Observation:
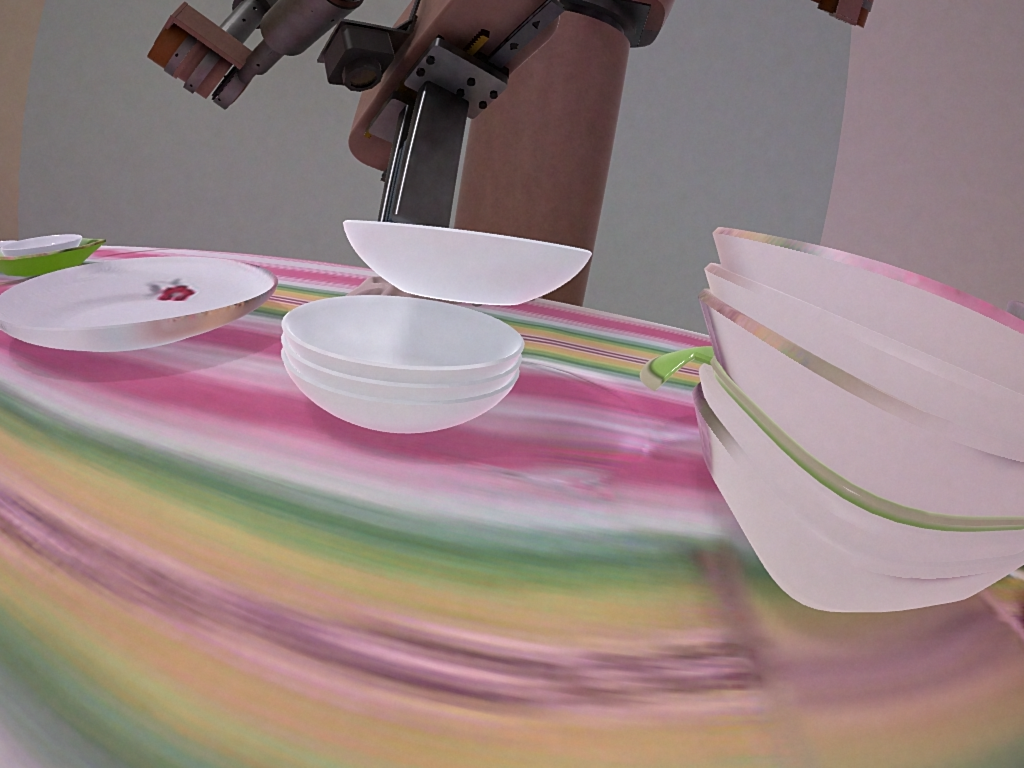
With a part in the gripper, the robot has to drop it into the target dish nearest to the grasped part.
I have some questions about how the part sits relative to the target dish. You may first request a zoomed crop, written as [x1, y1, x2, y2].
[270, 120, 780, 630]
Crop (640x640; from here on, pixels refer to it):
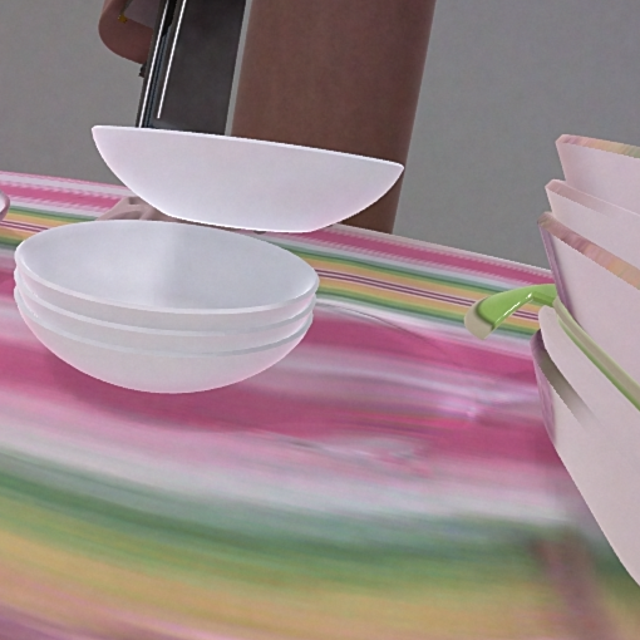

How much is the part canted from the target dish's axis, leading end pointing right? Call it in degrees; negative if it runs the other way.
0.5

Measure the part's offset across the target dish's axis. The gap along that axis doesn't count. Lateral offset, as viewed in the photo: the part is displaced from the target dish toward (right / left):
Right

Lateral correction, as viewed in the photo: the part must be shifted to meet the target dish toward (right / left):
Left

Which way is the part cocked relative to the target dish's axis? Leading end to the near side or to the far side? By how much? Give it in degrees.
Near side, 5.4°

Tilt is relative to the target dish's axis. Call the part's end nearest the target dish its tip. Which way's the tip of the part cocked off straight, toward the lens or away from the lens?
Toward

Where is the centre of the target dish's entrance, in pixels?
[168, 256]

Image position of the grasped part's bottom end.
[238, 218]

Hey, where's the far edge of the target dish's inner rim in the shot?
[178, 224]

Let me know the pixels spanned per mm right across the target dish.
3.9

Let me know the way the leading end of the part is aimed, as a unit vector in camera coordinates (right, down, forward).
[-0.14, 0.95, 0.27]

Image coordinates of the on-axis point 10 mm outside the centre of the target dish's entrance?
[172, 218]

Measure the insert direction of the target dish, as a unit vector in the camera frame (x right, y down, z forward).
[-0.16, 0.92, 0.36]

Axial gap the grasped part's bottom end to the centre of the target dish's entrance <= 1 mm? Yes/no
No

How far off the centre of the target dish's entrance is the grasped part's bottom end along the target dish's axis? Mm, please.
11.6 mm

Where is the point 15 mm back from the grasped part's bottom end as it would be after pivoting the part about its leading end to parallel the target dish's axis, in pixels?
[246, 160]

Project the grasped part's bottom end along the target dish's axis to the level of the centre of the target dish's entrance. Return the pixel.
[232, 261]

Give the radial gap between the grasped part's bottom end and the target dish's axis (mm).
16.8 mm
